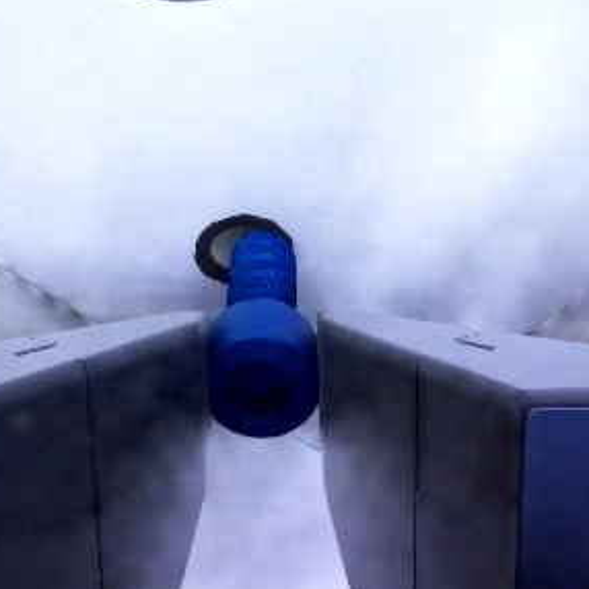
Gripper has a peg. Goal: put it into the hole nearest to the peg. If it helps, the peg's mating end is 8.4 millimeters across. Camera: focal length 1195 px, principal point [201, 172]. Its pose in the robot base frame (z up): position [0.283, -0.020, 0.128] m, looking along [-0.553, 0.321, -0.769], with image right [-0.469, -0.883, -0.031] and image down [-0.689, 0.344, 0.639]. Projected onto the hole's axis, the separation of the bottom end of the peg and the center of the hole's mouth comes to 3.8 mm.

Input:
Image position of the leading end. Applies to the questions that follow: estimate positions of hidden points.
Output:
[262, 258]

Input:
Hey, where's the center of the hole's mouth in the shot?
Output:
[243, 251]

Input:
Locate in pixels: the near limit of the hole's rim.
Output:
[243, 226]

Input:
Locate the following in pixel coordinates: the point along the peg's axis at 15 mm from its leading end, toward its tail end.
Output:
[263, 319]

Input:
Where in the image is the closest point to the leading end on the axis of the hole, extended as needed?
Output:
[243, 272]

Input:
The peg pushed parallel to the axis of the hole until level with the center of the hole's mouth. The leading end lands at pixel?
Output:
[262, 238]

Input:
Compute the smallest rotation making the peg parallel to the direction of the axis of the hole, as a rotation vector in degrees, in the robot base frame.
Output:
[-7, -15, 0]

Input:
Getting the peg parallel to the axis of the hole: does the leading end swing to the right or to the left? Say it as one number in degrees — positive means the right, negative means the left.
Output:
-0.3

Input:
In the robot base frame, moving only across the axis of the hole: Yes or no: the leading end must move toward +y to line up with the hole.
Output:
yes

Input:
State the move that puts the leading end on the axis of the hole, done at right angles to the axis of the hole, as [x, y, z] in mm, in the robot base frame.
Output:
[-1.0, 3.3, 0.0]

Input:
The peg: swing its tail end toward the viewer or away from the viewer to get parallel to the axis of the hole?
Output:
away
